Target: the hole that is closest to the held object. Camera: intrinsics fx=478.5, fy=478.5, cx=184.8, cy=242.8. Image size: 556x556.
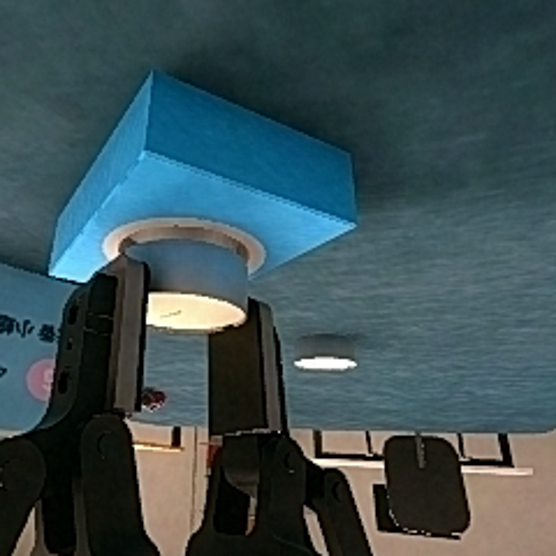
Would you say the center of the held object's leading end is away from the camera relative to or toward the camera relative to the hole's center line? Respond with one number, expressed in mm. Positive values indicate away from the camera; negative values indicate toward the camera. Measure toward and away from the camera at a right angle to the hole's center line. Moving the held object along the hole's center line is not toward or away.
-1.9
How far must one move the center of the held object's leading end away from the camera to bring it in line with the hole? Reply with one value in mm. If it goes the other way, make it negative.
1.9
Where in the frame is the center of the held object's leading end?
x=183, y=266
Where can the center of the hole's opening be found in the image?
x=183, y=255
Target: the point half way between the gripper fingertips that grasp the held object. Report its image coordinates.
x=182, y=309
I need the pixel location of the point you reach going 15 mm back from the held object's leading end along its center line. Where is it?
x=179, y=315
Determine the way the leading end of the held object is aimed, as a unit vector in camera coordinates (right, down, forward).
[0.06, -0.90, 0.42]
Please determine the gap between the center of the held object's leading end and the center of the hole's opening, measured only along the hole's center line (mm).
4.1 mm
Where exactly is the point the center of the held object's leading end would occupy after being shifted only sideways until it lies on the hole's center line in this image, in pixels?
x=182, y=268
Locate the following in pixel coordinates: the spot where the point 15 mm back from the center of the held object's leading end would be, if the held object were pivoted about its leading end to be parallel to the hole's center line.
x=179, y=315
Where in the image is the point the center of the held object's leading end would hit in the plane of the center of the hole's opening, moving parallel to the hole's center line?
x=183, y=253
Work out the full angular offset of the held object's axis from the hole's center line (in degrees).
0°
